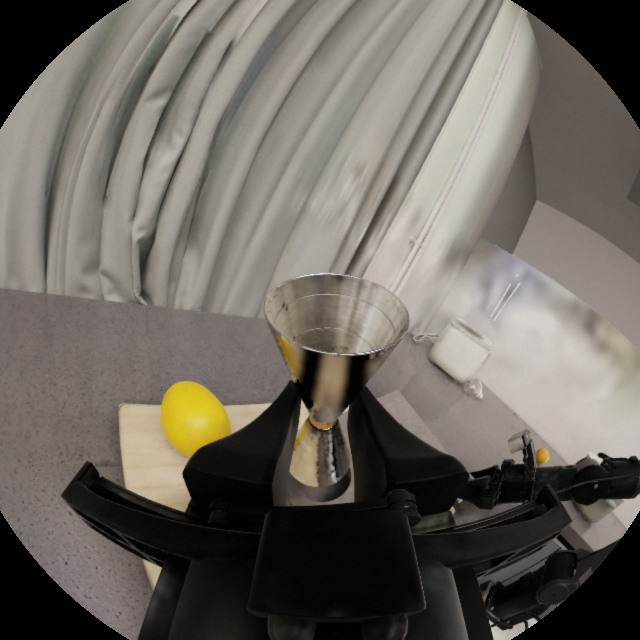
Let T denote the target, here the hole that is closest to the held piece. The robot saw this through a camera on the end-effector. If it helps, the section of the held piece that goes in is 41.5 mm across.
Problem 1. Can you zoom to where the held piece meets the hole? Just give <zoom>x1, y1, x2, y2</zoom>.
<zoom>50, 240, 380, 570</zoom>
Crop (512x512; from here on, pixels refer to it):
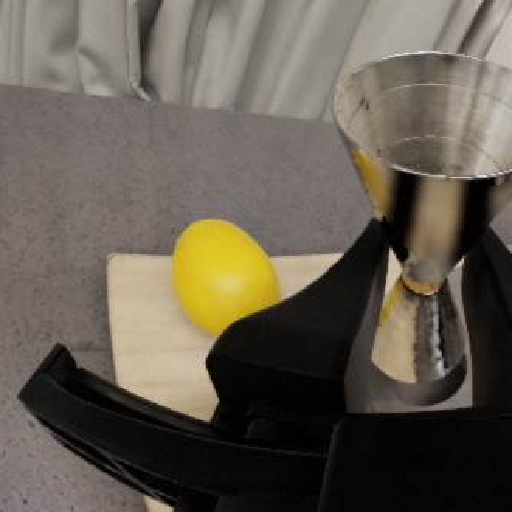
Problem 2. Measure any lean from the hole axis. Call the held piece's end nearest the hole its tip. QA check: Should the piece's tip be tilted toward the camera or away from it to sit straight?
The tip should be tilted 5° toward the camera.
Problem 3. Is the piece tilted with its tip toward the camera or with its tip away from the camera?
It's tilted 5° with its tip away from the camera.
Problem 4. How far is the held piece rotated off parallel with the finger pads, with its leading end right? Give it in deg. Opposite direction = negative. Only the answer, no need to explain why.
0
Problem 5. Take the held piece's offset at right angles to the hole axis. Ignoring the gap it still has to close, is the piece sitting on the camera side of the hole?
Yes
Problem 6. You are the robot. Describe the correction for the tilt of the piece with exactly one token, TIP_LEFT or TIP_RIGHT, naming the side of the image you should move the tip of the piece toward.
TIP_RIGHT
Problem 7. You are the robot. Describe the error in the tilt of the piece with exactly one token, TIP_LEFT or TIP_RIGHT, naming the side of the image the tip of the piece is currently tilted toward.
TIP_LEFT
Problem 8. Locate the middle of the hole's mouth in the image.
(423, 366)
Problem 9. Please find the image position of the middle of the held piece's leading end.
(415, 337)
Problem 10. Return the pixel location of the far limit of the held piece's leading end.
(400, 296)
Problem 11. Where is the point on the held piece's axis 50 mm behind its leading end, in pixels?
(424, 273)
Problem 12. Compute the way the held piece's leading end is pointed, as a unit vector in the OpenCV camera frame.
[-0.06, 0.81, 0.58]
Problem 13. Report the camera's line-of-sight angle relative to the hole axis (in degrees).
22°
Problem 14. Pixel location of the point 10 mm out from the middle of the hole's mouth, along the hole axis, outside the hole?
(421, 360)
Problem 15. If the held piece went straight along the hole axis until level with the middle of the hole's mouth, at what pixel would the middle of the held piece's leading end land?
(428, 368)
